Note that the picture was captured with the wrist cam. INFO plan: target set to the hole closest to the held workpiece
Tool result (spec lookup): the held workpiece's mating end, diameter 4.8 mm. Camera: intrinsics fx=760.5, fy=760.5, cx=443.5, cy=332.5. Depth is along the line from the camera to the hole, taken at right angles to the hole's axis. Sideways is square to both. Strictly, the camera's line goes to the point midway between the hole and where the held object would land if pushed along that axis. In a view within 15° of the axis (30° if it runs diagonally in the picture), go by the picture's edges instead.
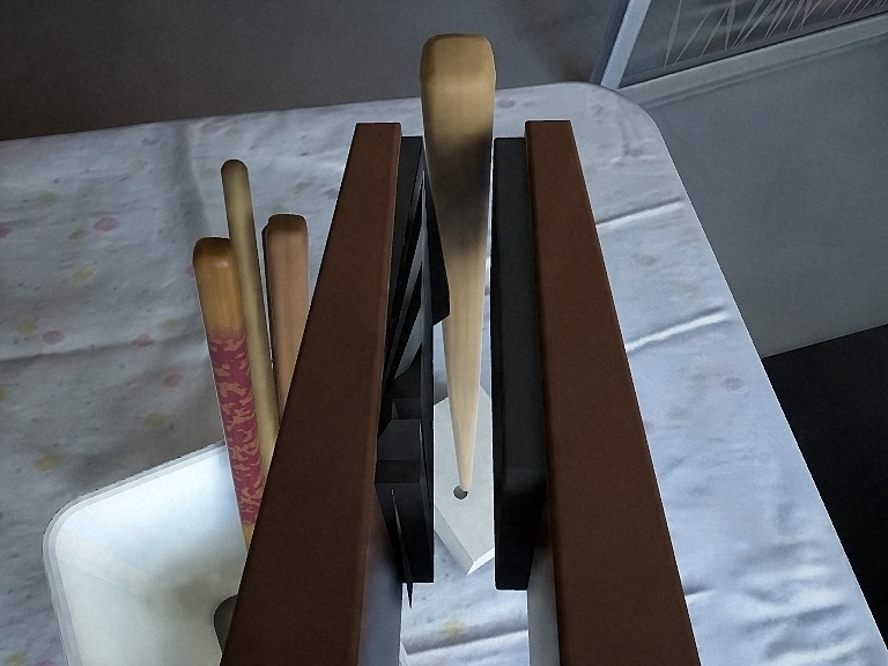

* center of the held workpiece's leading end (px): [465, 486]
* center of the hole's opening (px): [460, 492]
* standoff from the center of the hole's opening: 15.7 mm
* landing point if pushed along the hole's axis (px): [461, 495]
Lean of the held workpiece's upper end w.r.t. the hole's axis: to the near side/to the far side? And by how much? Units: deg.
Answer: near side, 8°
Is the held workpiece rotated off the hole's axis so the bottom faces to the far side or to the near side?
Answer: far side
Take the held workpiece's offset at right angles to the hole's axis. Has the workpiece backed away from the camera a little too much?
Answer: No
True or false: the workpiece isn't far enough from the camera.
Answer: True
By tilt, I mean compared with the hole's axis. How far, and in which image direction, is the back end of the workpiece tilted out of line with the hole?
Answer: 3° to the left
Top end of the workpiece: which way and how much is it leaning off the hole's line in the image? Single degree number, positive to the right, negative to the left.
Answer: -3°
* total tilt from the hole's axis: 8°
